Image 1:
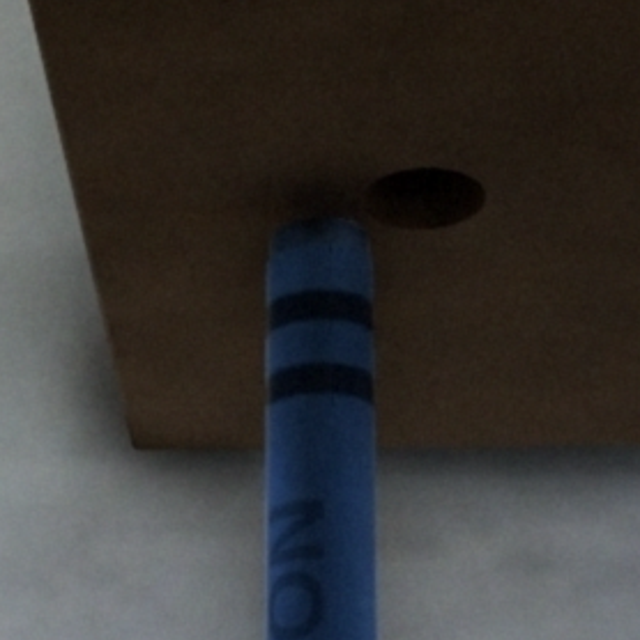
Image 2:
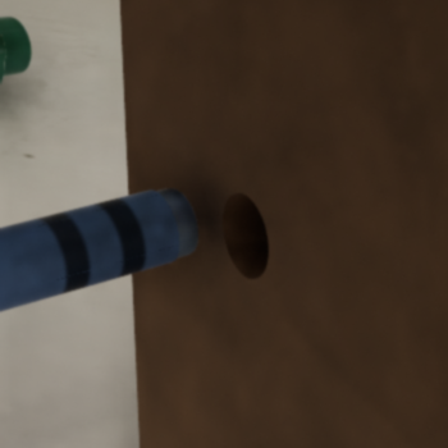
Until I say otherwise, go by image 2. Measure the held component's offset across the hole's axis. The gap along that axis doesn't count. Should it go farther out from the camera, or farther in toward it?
Farther in toward the camera, 7.1 mm.
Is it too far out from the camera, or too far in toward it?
Too far out from the camera, 7.1 mm.
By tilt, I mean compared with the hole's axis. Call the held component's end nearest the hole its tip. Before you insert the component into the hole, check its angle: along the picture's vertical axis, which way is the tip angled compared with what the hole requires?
Up
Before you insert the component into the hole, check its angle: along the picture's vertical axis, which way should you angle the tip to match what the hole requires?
Down
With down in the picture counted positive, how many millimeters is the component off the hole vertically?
-3.0 mm
